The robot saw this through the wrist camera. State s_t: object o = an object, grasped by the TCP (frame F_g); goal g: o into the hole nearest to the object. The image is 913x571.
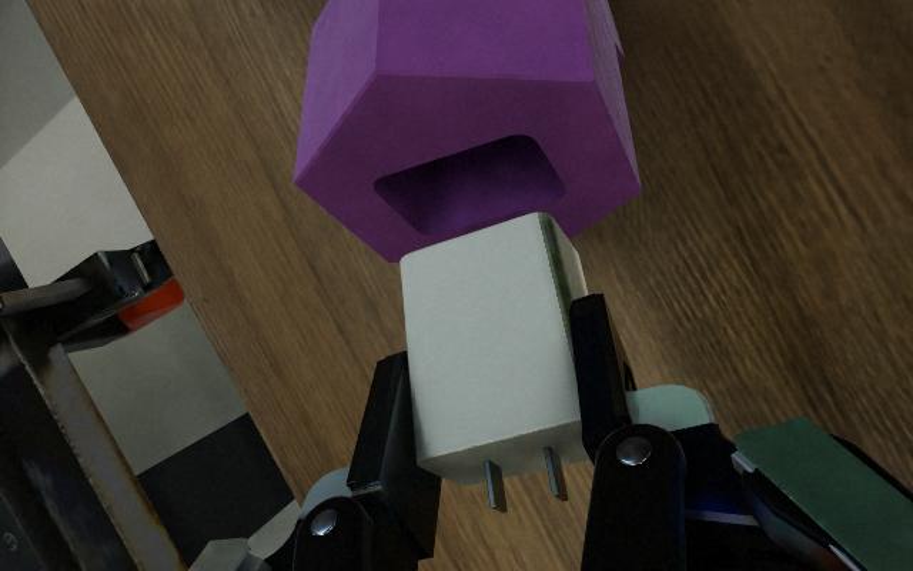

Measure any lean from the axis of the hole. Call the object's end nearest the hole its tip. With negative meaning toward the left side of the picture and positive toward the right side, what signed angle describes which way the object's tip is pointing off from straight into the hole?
-5°
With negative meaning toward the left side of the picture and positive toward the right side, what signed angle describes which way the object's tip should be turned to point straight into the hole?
+5°
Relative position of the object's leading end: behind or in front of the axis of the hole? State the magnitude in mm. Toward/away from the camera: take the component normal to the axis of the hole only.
in front, 1 mm
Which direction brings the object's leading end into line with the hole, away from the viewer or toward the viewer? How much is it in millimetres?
away, 1 mm
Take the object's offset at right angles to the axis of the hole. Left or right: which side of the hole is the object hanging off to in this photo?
right
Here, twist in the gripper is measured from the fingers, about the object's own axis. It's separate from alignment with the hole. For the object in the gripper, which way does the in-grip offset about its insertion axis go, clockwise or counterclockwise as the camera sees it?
counterclockwise
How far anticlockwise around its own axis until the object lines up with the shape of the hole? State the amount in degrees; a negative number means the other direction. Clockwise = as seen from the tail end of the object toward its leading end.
1
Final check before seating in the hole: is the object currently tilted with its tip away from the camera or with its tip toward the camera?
It is tilted with its tip 5° away from the camera.
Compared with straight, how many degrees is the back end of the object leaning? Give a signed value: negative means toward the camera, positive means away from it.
-5°
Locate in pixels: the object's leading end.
(489, 257)
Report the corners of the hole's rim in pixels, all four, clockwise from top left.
(365, 182), (530, 127), (570, 196), (423, 238)
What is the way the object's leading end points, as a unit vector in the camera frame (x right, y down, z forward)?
[-0.10, -0.83, 0.55]
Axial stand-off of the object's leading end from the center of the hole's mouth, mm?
20 mm
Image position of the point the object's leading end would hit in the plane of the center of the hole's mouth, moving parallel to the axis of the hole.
(486, 187)
